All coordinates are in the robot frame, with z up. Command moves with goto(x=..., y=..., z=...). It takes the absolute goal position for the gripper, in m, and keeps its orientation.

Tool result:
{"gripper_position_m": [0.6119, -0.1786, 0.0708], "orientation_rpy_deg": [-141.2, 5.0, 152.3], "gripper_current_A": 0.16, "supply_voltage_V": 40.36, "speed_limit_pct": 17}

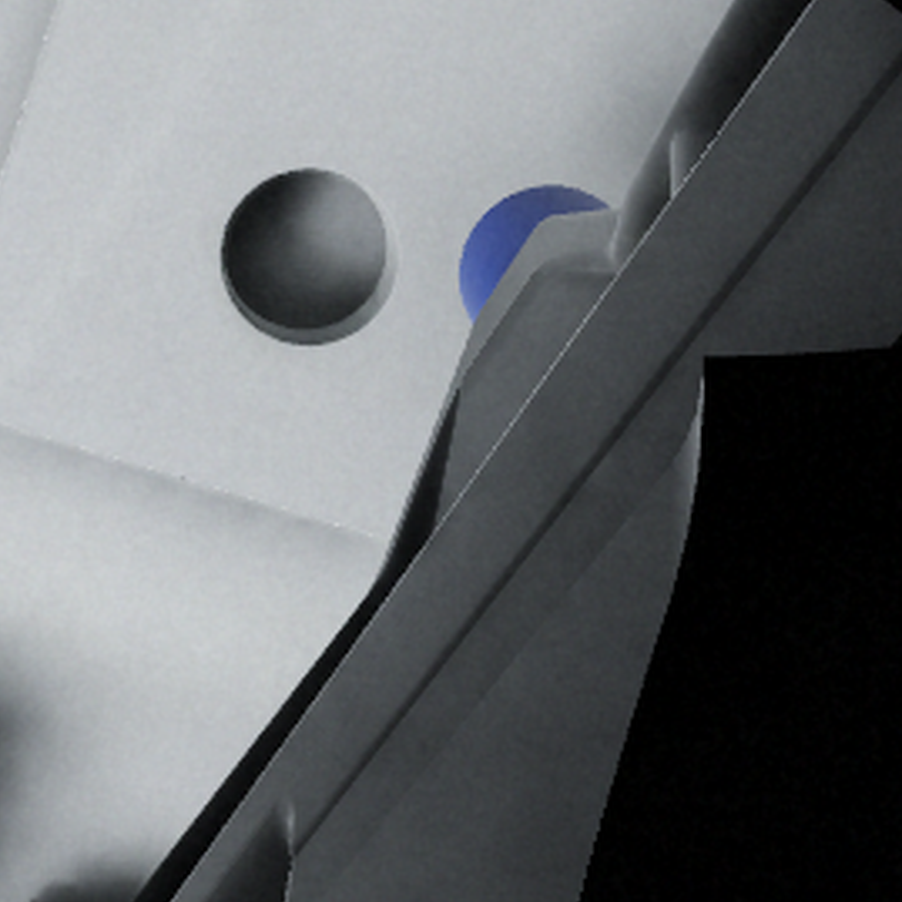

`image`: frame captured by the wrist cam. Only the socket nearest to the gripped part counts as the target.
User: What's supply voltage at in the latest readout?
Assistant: 40.36 V
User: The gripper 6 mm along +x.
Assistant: goto(x=0.6179, y=-0.1786, z=0.0708)
